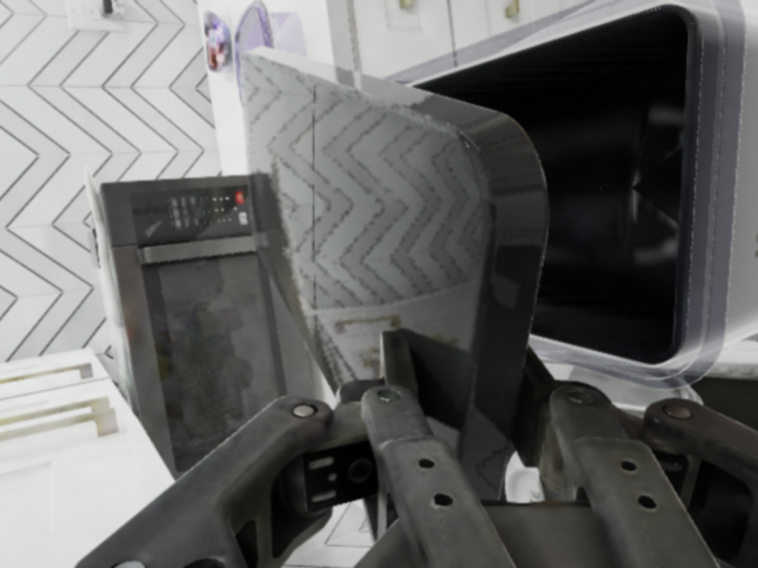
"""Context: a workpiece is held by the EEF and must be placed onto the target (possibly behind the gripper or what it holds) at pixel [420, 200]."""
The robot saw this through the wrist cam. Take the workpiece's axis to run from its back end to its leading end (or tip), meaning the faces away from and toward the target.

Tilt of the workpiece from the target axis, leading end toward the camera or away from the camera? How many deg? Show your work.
If it were straight, the workpiece would be seen about 64° from end-on
It's seen about 74° from end-on
Its back end leans 74 - 64 = 10° away from the camera, so its leading end points toward the camera
=> 10° toward

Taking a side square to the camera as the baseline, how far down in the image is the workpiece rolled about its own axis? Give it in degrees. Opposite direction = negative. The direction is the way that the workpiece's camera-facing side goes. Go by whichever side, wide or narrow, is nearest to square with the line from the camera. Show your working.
Across its leading end, its midline runs from [327, 63] to [328, 344]
Square to the camera, that would run from [312, 68] to [342, 360]
So it's rolled about 20° down in the image
=> 20

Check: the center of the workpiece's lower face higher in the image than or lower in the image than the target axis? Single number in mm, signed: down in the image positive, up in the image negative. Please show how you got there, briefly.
Leading end at [328, 220], target at [420, 200]
Gap along the axis ≈ 60.9 mm
Pushed straight on, it lands at [435, 209]
Its miss has a component of 10.3 px down in the image
Scale that way ≈ 1.96 px/mm
Offset = 10.3 / 1.96 = 5.3 mm
=> 5.3

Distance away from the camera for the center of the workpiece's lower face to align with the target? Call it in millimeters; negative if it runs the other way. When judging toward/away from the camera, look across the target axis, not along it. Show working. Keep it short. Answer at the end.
Leading end at [328, 220], target at [420, 200]
Gap along the axis ≈ 60.9 mm
Pushed straight on, it lands at [435, 209]
Its miss has a component of 14.7 px toward the camera
Scale that way ≈ 1.15 px/mm
Offset = 14.7 / 1.15 = 12.8 mm
=> 12.8

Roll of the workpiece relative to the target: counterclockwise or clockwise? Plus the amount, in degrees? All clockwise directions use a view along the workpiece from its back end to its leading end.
16° clockwise

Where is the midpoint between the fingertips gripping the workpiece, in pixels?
[446, 362]

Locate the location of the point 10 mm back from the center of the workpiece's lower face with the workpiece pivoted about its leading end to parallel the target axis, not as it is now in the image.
[308, 222]

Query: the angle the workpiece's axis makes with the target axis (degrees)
10
